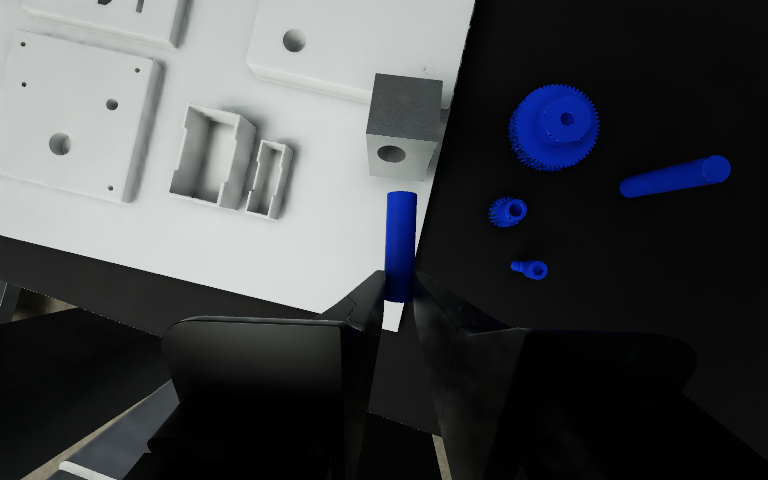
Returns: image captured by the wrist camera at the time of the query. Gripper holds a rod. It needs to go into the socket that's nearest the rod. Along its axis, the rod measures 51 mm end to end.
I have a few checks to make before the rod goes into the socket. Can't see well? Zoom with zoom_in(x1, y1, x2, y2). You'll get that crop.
zoom_in(220, 10, 560, 350)
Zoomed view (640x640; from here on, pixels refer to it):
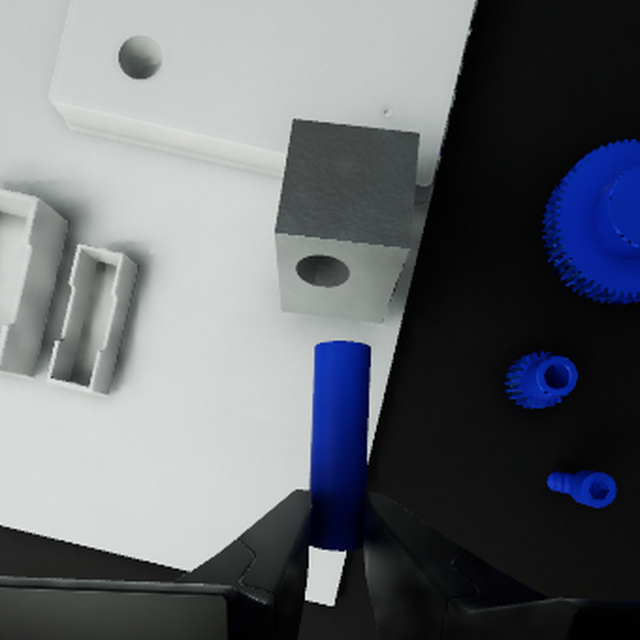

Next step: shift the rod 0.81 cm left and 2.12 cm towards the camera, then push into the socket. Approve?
No. That move goes the wrong way. Tilt the rod's tail end 5° left and 13° towards the camera, pivoting on its leading end. Shift the rod 0.81 cm left and 2.12 cm away from the camera. Then slide it straight in.
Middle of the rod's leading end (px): (342, 345)
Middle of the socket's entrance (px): (322, 272)
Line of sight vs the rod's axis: 78°
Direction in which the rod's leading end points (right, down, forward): [0.04, -1.00, 0.01]
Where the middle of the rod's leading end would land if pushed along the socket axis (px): (356, 230)
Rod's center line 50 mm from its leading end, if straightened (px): (319, 549)
